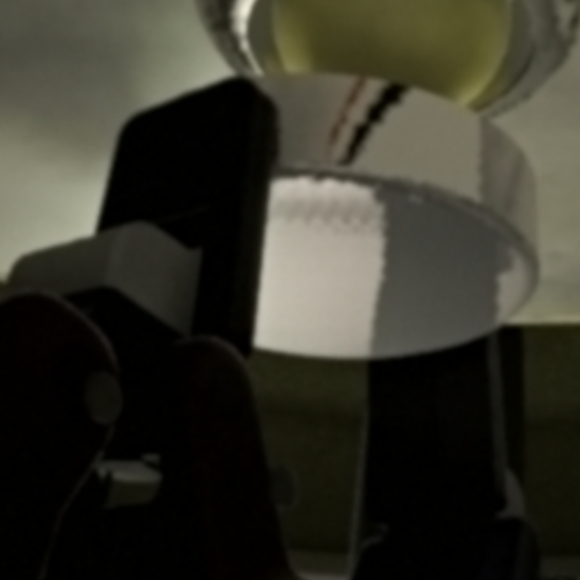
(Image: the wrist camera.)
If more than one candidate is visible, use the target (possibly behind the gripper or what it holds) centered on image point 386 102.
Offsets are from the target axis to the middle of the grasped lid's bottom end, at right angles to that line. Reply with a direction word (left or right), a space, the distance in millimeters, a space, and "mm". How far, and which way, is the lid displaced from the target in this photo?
left 8 mm
